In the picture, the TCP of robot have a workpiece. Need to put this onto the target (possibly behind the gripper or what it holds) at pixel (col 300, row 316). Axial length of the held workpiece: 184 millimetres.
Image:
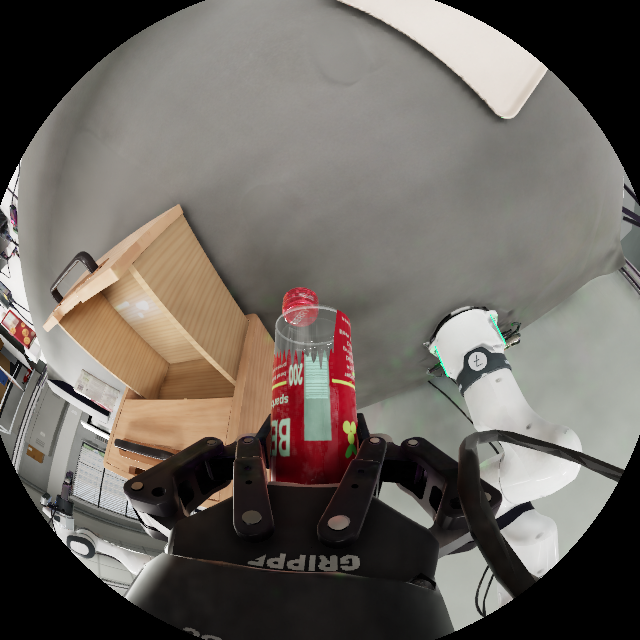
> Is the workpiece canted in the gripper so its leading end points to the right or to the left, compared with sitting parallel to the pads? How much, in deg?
0.7° left
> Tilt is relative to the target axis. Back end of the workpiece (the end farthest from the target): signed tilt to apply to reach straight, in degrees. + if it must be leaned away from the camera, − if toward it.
-10.9°
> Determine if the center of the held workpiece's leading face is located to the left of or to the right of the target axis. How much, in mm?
9.4 mm right
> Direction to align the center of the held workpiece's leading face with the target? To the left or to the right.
Left
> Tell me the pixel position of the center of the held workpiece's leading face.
(312, 322)
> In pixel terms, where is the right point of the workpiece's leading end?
(346, 323)
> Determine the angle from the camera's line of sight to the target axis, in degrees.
45.4
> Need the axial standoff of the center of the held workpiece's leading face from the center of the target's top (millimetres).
6.5
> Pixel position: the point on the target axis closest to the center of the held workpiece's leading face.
(299, 322)
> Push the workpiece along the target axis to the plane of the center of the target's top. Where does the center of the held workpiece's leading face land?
(312, 316)
